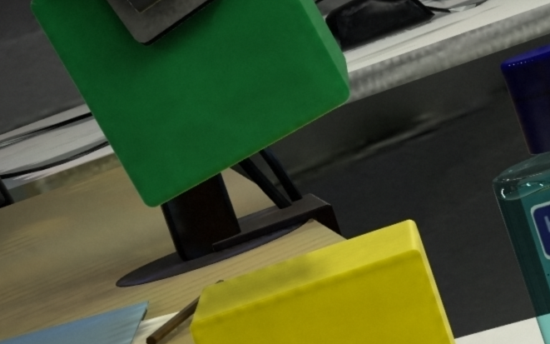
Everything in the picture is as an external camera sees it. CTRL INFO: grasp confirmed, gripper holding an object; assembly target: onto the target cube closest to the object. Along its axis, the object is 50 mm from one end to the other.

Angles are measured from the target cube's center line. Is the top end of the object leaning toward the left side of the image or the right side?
Left side
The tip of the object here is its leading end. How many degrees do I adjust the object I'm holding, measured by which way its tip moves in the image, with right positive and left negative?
-11°
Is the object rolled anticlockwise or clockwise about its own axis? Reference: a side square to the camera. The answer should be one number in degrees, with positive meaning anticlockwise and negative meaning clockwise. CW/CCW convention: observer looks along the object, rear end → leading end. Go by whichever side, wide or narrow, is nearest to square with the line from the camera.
-6
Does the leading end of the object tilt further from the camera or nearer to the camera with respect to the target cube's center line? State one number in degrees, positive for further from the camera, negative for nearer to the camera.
4
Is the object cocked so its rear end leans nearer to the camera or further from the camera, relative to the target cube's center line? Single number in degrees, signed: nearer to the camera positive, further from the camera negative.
4
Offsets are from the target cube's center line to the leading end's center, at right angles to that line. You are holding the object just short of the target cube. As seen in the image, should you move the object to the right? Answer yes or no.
Yes
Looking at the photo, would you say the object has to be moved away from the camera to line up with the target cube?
No
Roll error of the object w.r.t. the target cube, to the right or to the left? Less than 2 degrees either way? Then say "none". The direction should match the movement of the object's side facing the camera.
none
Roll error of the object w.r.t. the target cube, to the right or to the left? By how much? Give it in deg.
1 degree left
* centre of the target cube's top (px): (304, 268)
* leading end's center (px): (252, 136)
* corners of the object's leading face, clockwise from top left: (159, 169), (349, 64), (353, 100), (149, 213)
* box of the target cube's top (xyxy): [186, 216, 419, 325]
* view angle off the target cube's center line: 82 degrees
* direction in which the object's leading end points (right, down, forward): [0.48, 0.85, 0.19]
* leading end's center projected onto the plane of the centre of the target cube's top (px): (295, 261)
